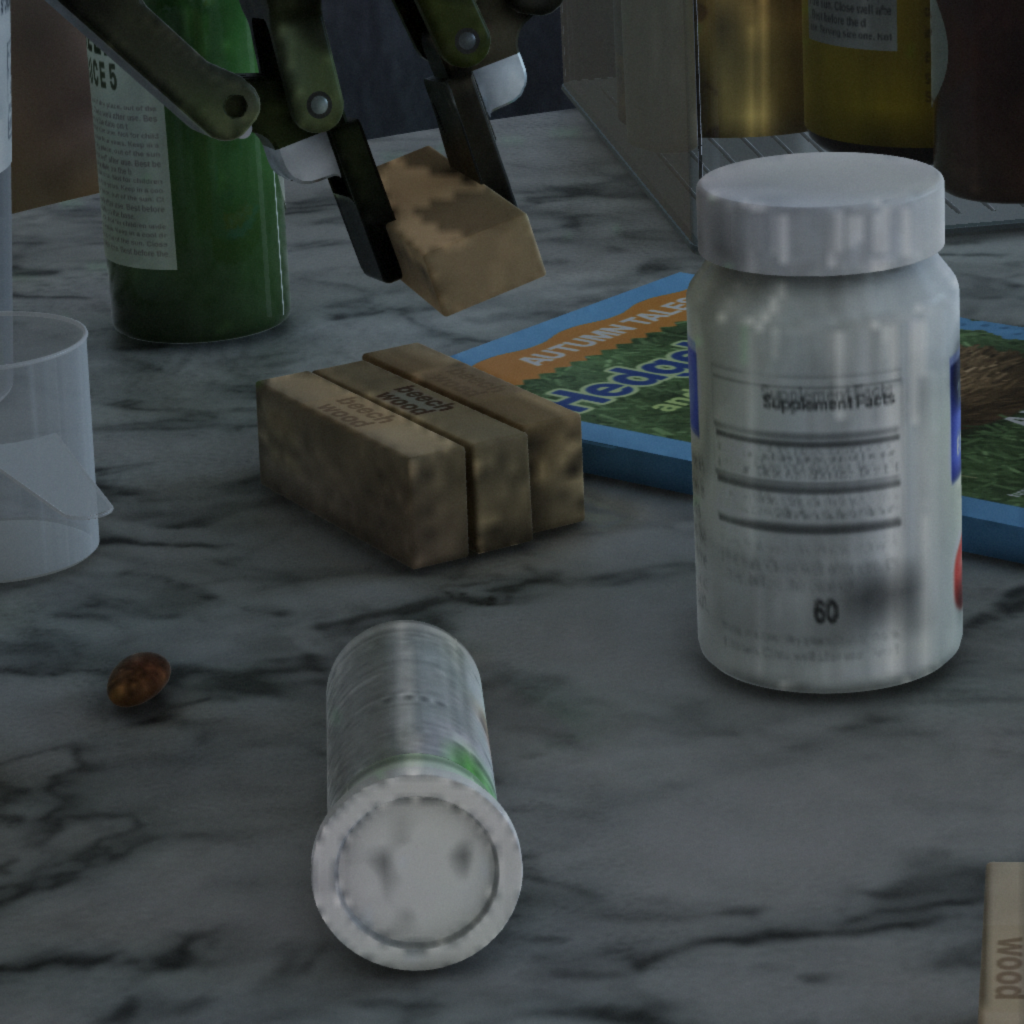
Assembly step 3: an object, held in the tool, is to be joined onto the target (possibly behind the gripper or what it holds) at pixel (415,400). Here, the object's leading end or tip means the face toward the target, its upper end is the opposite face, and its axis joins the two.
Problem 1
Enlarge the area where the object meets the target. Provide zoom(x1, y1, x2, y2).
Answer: zoom(180, 100, 730, 650)
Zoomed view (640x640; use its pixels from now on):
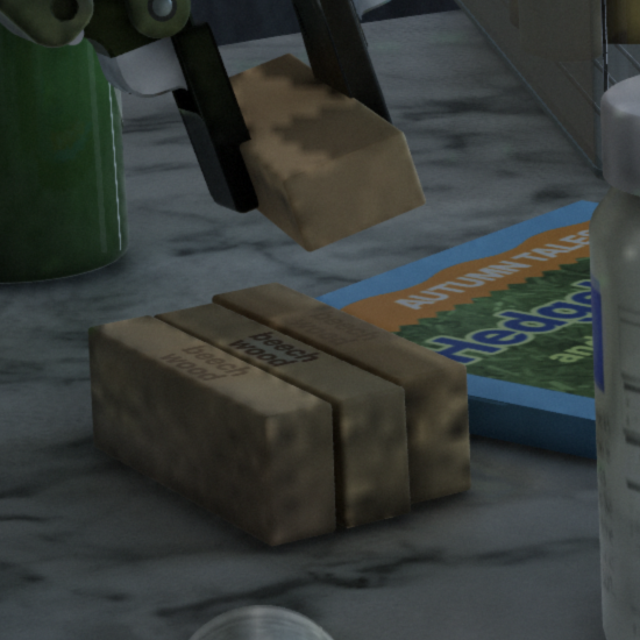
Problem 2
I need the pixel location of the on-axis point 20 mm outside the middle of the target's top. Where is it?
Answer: (268, 248)
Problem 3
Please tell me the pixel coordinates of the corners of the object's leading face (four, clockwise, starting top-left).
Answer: (202, 166), (314, 121), (429, 206), (308, 256)
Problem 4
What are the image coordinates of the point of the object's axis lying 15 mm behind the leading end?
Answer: (288, 115)
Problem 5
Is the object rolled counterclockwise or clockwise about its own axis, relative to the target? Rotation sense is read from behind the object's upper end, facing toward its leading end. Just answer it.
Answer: Clockwise
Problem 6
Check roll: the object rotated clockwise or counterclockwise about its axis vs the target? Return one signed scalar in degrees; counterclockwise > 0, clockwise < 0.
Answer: -13
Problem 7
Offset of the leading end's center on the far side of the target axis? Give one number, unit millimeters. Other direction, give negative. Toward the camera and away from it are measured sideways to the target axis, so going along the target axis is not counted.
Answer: +23.6
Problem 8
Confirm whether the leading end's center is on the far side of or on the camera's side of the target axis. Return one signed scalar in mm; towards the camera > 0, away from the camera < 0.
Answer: -23.6
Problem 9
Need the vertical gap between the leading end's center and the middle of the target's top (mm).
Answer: 25.9 mm
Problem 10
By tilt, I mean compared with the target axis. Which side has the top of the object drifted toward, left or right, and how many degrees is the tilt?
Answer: Left, 14°
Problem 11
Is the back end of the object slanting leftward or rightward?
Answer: It slants leftward.
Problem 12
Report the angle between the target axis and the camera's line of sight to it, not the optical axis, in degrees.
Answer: 73 deg
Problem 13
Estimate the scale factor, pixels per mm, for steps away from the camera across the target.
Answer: 1.5
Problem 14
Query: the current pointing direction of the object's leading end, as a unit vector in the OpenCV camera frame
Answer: [0.29, 0.88, 0.38]
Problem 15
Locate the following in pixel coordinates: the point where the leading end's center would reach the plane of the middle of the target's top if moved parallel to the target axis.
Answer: (318, 312)
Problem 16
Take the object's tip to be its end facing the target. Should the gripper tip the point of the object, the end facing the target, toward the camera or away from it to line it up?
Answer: Toward the camera
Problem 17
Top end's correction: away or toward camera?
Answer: away
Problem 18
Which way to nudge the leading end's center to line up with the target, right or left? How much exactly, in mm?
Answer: Left, 9.1 mm
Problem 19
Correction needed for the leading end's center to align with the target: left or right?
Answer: Left
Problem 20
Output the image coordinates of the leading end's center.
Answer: (311, 185)
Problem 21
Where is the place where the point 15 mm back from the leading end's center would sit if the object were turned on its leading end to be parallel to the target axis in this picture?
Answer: (307, 110)
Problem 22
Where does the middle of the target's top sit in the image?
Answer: (274, 349)
